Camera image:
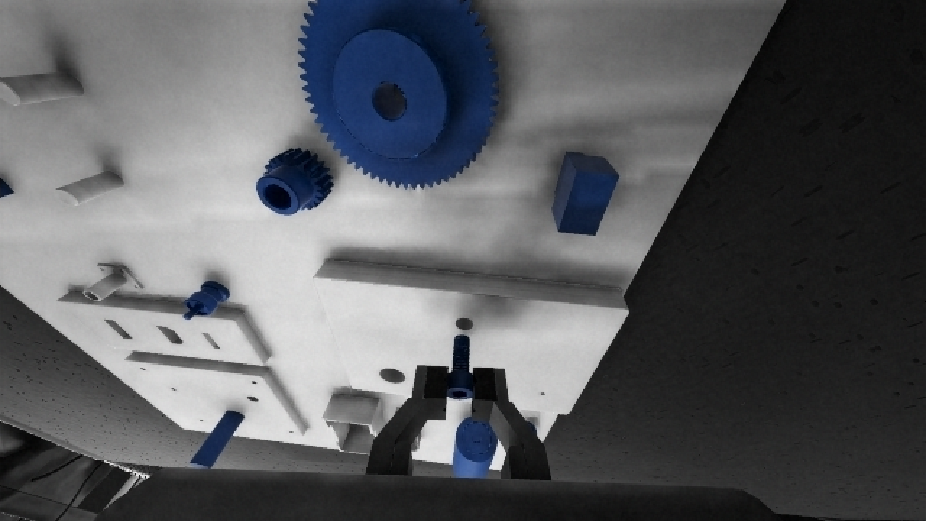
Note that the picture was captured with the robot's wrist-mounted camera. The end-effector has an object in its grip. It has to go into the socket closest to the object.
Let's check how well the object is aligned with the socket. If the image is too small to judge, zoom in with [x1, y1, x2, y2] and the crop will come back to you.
[380, 250, 530, 400]
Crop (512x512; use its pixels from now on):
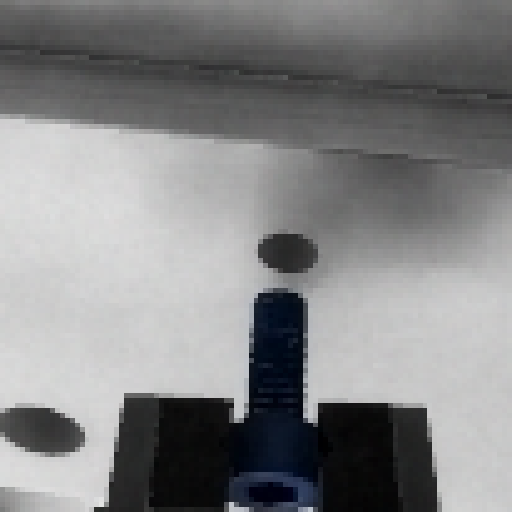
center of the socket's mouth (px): [288, 254]
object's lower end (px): [279, 302]
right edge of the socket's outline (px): [318, 257]
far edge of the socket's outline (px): [285, 273]
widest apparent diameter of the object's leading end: 55 px
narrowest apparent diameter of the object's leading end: 31 px
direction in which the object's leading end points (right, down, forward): [0.03, -0.68, 0.74]
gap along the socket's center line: 4 mm
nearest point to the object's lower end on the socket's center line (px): [285, 275]
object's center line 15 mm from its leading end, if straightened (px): [269, 392]
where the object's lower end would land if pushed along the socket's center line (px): [282, 281]
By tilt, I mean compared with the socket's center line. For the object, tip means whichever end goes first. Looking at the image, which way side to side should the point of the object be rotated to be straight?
Right
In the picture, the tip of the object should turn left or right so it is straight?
right
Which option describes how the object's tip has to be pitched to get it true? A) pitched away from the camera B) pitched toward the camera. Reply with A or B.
A
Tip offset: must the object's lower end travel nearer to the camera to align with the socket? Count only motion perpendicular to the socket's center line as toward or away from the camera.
yes
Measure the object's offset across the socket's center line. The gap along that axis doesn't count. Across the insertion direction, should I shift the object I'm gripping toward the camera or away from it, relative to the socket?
I should shift it toward the camera.
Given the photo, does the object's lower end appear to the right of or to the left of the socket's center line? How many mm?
0 mm
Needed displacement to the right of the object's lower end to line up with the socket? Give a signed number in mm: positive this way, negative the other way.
0
